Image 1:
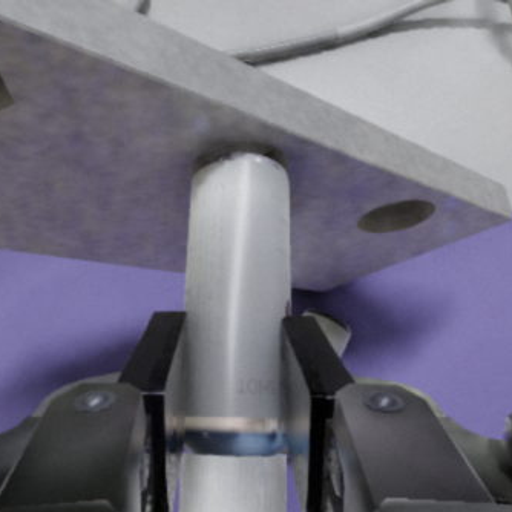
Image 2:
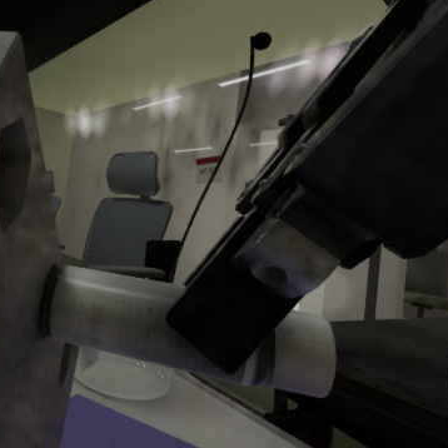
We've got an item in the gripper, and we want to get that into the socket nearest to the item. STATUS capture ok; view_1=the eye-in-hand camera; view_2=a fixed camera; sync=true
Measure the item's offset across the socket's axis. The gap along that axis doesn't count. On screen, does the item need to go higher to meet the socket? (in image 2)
No
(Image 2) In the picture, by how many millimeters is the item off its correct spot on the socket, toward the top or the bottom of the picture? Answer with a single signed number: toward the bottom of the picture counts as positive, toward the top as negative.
-1 mm
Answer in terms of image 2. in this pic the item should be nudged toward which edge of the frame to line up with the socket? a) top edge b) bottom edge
b
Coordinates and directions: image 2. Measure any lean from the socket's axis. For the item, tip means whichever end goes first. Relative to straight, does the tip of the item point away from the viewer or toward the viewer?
away
